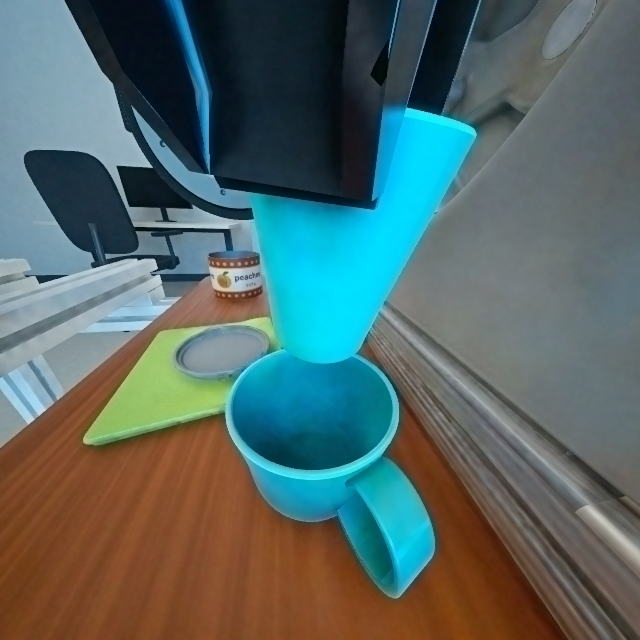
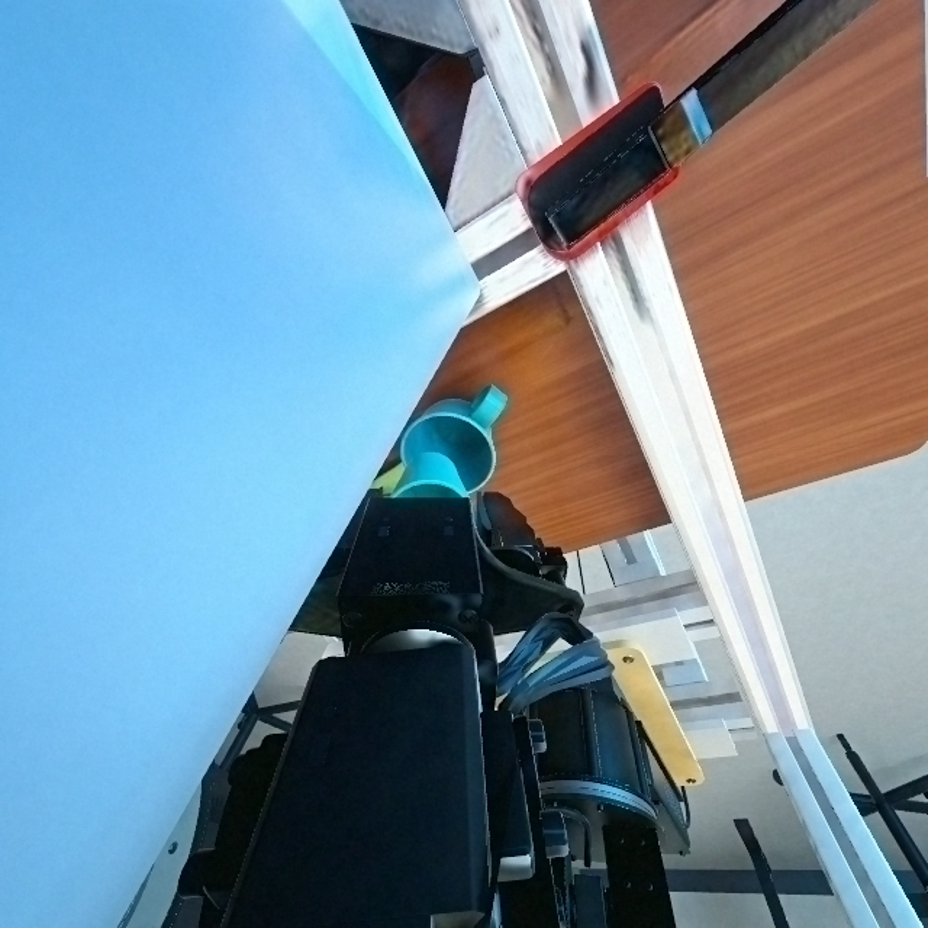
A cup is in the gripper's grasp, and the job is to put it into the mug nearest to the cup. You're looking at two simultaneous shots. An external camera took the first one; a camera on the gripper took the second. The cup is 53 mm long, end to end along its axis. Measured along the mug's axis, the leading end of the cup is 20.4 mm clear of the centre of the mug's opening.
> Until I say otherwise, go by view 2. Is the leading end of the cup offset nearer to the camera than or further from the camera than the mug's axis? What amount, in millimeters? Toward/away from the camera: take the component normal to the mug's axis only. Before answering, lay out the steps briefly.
View 2: leading end at (430, 476), mug at (446, 457)
View 1: leading end at (318, 330), mug at (313, 388)
Let g be the gap along the axis, d the offset away from view 2's camera, and s the offset to the right in view 2
s ≈ -5.3 mm
In view 2 it looks 12.9 mm out along the axis: 0.53 g + 0.85 d + 0.02 s = 12.9
In view 1 it looks 1.4 mm across the axis (right is positive): -0.78 d - 0.63 s = 1.4
Solving: g = 20.6 mm, d = 2.5 mm
=> 2.5 mm further
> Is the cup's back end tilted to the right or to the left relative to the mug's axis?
right
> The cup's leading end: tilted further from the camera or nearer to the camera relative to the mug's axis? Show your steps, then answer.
If it were straight, the cup would be seen about 35° from end-on
It's seen about 23° from end-on
Its back end leans 35 - 23 = 12° nearer to the camera, so its leading end points further from the camera
=> further
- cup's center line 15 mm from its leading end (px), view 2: (430, 487)
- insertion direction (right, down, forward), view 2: [0.13, -0.52, 0.84]
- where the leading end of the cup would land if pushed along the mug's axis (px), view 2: (437, 457)
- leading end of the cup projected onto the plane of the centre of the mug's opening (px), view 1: (317, 377)
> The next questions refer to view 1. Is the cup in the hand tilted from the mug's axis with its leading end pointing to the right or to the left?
left
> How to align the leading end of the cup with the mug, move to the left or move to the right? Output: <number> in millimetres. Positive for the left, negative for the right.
+1.3
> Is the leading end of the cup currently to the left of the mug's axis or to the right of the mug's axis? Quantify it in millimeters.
1.3 mm right
